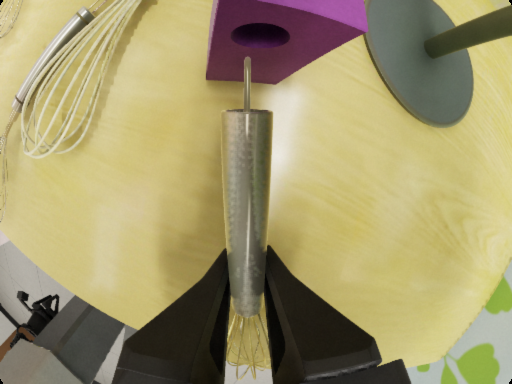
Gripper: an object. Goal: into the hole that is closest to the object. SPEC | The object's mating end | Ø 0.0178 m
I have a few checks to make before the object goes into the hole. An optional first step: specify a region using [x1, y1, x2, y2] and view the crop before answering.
[170, 0, 480, 310]
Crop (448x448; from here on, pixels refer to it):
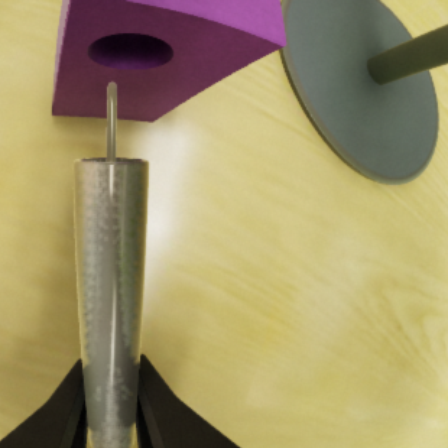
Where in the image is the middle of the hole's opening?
(130, 53)
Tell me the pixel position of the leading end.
(112, 82)
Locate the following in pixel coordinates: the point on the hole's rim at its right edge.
(173, 56)
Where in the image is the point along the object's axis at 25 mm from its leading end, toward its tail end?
(111, 186)
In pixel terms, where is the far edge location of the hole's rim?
(129, 69)
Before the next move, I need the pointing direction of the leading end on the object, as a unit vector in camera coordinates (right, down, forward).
[0.02, -0.91, -0.42]
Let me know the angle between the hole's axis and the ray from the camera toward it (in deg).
63
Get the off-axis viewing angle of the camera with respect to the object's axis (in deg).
80
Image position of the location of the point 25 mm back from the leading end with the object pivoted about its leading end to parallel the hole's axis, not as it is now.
(109, 187)
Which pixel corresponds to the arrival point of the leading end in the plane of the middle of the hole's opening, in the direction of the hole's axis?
(113, 47)
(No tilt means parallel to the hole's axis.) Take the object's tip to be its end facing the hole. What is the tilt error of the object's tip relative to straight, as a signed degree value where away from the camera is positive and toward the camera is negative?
-11°
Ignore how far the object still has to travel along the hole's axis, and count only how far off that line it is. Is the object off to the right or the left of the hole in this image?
The left
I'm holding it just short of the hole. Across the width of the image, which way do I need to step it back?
To the right.
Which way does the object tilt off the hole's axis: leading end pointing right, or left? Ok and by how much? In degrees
1 degree left
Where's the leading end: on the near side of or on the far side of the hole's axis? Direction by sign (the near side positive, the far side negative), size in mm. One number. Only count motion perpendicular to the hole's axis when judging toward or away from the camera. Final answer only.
+3.0
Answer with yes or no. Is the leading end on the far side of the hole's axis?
no
